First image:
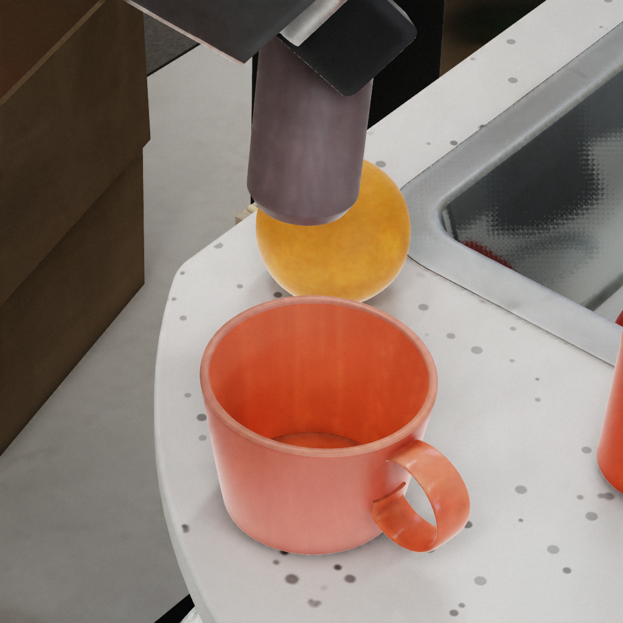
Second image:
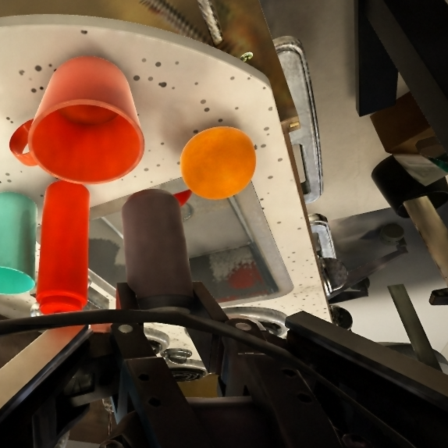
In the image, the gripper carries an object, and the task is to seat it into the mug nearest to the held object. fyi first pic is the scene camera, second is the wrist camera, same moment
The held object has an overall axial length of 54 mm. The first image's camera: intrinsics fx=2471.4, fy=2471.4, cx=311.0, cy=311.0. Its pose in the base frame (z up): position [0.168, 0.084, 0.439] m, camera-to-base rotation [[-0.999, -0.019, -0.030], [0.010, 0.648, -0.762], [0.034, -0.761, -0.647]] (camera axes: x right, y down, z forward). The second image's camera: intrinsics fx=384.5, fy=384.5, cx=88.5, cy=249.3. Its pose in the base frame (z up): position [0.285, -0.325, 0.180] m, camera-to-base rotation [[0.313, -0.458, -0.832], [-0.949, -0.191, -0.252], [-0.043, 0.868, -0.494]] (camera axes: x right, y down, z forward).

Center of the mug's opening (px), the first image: (319, 372)
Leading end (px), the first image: (301, 200)
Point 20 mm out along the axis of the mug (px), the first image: (322, 309)
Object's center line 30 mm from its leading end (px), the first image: (313, 93)
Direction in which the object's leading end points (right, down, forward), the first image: [-0.10, 0.82, 0.56]
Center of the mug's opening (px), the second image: (86, 148)
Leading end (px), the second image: (149, 202)
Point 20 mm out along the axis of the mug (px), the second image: (84, 179)
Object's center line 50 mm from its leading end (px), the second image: (161, 304)
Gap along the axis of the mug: 28 mm
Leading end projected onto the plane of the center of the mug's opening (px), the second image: (147, 157)
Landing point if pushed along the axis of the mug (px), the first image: (297, 289)
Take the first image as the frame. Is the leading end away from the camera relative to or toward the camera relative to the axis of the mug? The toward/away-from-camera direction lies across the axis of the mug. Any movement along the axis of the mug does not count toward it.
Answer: Away
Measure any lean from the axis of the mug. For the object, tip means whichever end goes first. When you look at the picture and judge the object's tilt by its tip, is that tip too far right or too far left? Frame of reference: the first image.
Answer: The tip is too far left.
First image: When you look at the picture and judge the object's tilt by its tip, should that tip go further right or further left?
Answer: The tip should go further right.
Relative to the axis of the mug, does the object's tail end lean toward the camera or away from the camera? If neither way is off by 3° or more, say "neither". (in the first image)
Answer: Away
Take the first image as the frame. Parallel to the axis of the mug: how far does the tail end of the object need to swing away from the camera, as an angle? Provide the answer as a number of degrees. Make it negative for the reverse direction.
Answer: -6
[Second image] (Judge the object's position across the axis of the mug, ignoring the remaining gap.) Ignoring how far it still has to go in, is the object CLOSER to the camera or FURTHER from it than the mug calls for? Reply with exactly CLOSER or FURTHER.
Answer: FURTHER
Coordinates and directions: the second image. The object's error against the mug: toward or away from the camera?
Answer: Away
